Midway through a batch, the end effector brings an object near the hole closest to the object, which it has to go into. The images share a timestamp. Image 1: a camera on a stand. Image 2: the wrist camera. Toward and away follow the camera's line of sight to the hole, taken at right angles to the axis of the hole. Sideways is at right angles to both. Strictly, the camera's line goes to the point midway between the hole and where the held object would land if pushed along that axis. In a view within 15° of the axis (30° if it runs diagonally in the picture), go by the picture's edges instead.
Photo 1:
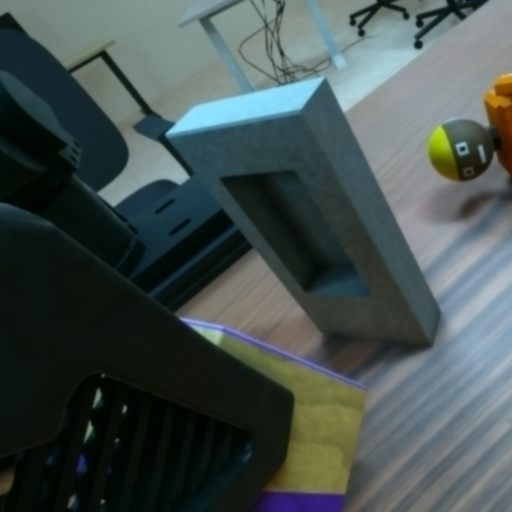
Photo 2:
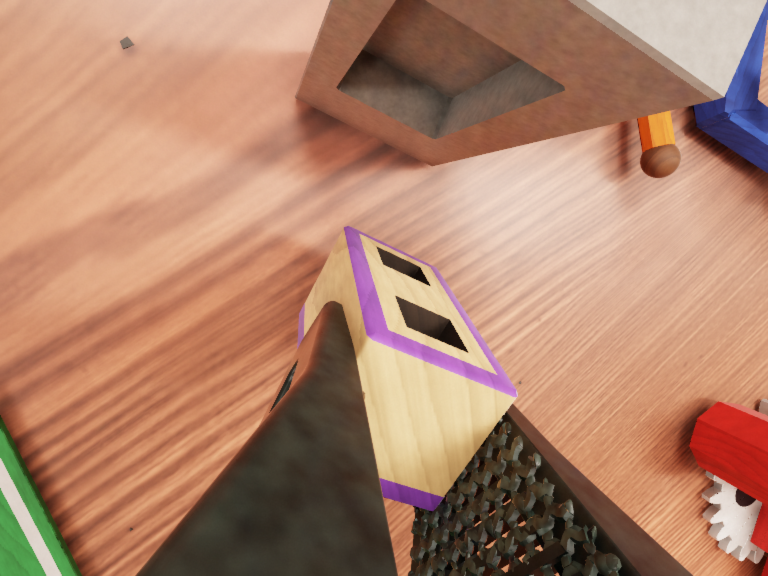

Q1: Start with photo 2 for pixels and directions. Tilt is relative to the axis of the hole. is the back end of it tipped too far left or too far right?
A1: left
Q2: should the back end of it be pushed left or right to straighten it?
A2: right
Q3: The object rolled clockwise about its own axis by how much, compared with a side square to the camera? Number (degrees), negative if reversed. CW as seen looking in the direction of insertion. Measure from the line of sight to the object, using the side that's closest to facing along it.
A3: +22
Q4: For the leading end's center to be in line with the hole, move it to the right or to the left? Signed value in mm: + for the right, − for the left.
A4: -16
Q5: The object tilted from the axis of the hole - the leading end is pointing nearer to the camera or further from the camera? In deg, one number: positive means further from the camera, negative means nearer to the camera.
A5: -15
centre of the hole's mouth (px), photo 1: (300, 241)
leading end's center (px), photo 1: (266, 352)
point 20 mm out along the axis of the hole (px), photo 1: (274, 288)
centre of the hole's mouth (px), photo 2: (424, 88)
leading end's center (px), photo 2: (414, 290)
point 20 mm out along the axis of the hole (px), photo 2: (390, 170)
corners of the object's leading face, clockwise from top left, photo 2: (345, 223), (438, 267), (523, 395), (370, 332)
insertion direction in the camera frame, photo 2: [0.38, -0.92, -0.05]
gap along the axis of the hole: 43 mm
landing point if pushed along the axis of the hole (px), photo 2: (488, 113)
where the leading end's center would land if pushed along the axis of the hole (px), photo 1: (328, 230)
